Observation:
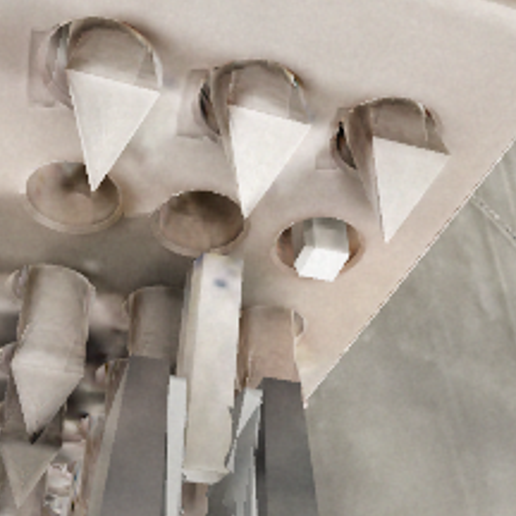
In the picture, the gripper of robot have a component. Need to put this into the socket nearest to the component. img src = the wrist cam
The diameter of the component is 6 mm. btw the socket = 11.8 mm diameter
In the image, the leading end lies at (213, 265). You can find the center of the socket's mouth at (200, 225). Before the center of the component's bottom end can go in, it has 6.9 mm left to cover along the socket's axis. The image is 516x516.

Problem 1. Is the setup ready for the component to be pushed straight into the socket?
No. Tilt the component's rear end 4 degrees right and 10 degrees towards the camera, pivoting on its leading end. Then guide it straight in.
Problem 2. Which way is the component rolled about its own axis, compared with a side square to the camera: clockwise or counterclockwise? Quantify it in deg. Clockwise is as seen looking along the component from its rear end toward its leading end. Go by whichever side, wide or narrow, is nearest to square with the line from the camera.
13 degrees clockwise
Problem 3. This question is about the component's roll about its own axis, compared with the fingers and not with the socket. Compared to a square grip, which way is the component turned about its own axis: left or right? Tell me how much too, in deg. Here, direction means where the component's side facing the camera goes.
0 degrees
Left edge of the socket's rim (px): (154, 224)
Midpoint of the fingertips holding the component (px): (199, 411)
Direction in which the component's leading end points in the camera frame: [0.06, -0.89, 0.46]
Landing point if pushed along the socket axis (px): (213, 225)
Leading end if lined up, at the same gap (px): (199, 265)
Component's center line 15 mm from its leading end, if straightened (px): (212, 366)
